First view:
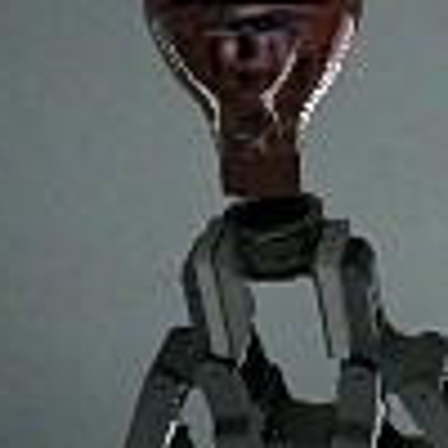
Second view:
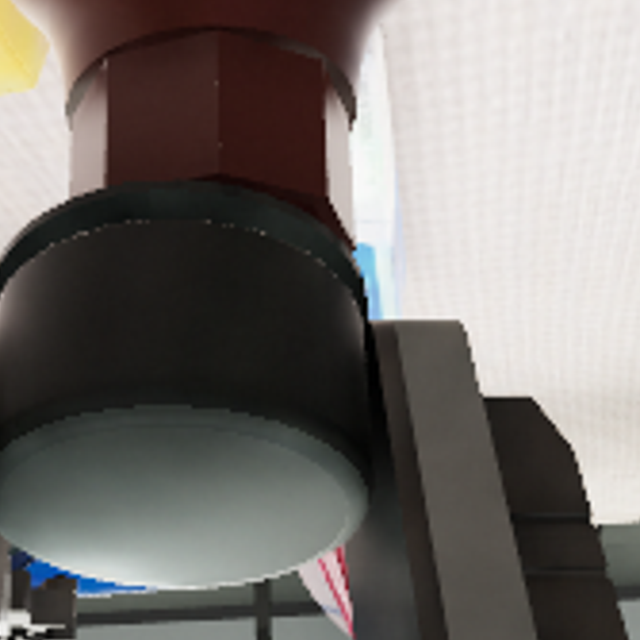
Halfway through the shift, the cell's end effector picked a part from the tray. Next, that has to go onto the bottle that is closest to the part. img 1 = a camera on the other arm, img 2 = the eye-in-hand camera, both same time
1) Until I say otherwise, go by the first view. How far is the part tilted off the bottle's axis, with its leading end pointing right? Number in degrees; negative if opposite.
-5.4
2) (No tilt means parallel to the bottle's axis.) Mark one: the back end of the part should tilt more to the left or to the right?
left
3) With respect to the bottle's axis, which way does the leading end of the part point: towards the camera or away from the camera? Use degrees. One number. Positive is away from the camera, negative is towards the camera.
-12.4
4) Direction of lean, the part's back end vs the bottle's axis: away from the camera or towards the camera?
away
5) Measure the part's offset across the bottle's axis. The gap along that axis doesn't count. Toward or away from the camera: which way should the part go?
Toward the camera
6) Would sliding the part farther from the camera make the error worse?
Yes
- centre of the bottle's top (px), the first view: (260, 190)
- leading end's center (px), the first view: (272, 211)
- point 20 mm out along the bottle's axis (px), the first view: (263, 257)
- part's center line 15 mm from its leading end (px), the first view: (279, 257)
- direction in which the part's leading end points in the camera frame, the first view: [-0.07, -0.92, -0.38]
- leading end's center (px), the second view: (179, 313)
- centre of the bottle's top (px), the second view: (212, 248)
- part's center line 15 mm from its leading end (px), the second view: (174, 479)
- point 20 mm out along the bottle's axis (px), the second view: (215, 483)
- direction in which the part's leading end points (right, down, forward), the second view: [0.01, -0.86, 0.51]
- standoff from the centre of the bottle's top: 6.6 mm
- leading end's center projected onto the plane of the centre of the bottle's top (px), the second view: (179, 238)
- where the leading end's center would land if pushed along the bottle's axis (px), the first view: (271, 189)
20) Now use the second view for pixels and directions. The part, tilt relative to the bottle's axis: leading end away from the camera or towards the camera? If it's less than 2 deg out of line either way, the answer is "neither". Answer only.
away
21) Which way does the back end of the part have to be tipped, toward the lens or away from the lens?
Away from the lens
